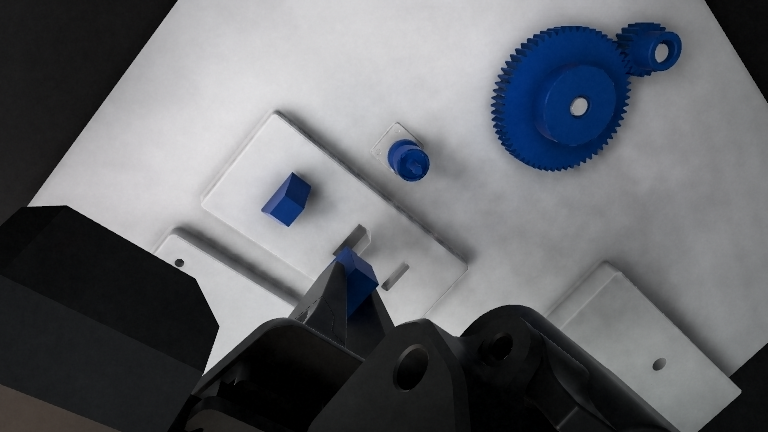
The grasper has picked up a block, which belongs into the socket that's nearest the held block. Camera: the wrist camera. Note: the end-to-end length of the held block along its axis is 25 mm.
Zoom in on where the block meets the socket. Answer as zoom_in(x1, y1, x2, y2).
zoom_in(280, 200, 410, 330)
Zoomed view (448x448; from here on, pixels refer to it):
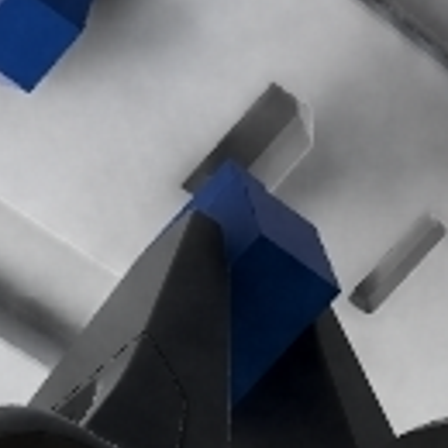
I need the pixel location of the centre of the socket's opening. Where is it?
(255, 155)
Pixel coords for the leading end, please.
(209, 223)
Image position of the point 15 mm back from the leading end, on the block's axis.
(226, 283)
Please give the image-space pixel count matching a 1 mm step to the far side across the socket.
6.8
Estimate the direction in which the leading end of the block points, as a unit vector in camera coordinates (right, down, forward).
[-0.22, -0.38, 0.90]
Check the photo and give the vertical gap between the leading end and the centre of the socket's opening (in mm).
9.5
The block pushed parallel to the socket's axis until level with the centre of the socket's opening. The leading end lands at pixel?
(200, 189)
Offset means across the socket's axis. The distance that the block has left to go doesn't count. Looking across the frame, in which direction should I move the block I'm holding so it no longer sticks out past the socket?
To the right.
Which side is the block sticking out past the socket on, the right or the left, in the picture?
left
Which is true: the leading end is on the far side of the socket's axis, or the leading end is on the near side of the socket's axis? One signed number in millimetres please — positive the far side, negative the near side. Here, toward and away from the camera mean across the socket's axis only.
2.5
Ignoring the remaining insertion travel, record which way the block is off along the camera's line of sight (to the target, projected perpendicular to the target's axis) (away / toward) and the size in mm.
Away, 2.5 mm
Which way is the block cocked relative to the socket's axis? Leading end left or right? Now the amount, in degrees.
1° left
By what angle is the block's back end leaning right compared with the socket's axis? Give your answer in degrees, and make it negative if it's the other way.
1
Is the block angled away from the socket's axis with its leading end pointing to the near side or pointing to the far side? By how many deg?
1° to the near side
